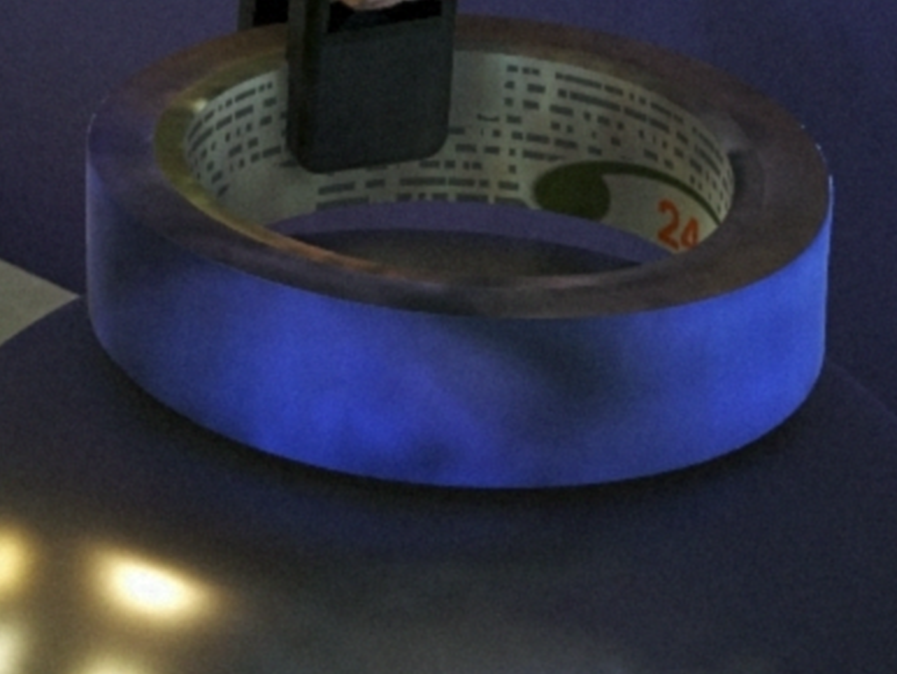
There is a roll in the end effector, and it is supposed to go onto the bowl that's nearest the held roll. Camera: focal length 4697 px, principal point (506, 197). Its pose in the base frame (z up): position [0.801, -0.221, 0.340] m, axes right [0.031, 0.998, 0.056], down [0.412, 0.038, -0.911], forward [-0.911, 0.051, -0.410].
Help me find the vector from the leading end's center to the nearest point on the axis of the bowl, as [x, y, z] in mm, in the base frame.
[13.4, -2.1, 0.0]
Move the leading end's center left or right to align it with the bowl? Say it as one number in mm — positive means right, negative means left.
-1.5
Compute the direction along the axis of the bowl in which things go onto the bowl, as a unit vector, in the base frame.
[0.00, 0.00, -1.00]
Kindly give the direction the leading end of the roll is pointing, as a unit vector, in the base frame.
[0.00, 0.00, -1.00]
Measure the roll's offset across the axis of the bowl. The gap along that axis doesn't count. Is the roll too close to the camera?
No.
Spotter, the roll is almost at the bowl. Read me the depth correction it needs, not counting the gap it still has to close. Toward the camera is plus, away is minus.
+13.4 mm
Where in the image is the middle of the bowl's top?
(444, 370)
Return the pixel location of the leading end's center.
(458, 315)
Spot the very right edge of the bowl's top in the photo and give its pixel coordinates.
(791, 390)
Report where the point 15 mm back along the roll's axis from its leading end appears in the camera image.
(465, 210)
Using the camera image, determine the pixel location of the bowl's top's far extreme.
(452, 226)
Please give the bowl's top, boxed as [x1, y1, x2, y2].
[100, 228, 790, 536]
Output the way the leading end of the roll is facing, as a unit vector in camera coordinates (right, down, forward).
[-0.06, 0.91, 0.41]
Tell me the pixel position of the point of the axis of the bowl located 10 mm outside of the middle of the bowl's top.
(448, 299)
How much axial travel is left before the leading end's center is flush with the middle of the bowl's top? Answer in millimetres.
1.5 mm
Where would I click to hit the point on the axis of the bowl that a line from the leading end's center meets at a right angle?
(444, 360)
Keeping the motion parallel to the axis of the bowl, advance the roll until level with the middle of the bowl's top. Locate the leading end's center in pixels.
(458, 325)
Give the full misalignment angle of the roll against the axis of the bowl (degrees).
0
